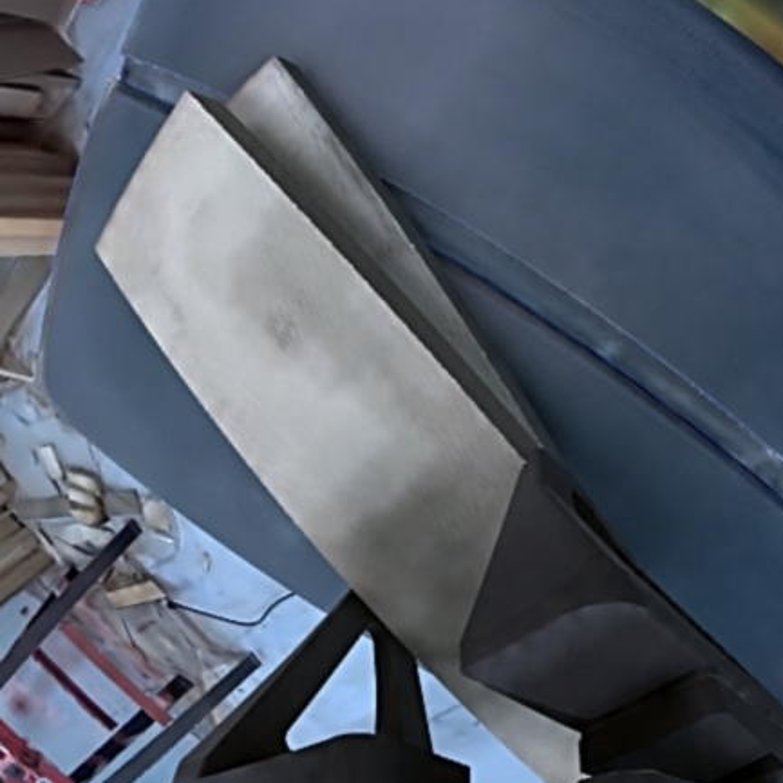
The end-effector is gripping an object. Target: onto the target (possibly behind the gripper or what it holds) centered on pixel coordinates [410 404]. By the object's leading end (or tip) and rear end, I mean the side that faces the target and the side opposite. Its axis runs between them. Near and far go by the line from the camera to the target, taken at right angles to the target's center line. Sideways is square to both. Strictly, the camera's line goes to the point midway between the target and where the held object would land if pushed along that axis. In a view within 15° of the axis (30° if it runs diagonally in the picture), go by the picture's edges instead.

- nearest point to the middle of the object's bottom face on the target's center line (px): [377, 454]
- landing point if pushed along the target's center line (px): [439, 415]
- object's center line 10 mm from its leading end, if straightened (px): [403, 486]
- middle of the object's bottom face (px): [413, 468]

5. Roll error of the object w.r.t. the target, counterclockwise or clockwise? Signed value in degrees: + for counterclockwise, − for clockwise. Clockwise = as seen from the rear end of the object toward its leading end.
12
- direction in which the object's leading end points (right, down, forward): [0.36, -0.22, 0.91]
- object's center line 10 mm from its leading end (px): [399, 481]

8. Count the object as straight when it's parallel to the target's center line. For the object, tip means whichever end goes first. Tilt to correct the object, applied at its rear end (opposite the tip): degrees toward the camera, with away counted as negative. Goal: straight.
-4°
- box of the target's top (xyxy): [156, 54, 642, 661]
